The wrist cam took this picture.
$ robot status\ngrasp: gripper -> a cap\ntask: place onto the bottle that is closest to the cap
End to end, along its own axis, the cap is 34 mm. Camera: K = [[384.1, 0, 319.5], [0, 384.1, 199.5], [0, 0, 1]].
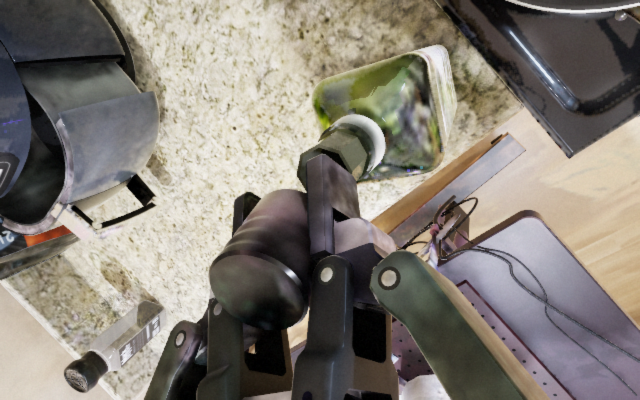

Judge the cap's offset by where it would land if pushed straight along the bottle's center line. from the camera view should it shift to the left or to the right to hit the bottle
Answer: to the left
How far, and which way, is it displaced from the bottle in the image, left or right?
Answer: 1.3 mm right
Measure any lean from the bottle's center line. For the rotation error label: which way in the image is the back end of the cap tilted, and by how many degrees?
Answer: Right, 4.7°
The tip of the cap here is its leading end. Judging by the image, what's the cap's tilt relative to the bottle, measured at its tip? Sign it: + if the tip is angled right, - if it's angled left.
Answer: -4.7°
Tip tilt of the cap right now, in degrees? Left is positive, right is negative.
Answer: +4.7°
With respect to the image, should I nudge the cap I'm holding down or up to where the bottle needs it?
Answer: up
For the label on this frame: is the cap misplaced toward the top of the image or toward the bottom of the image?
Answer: Bottom
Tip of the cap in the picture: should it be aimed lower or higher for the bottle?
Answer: lower
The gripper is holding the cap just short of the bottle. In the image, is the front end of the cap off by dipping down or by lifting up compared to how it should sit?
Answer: up
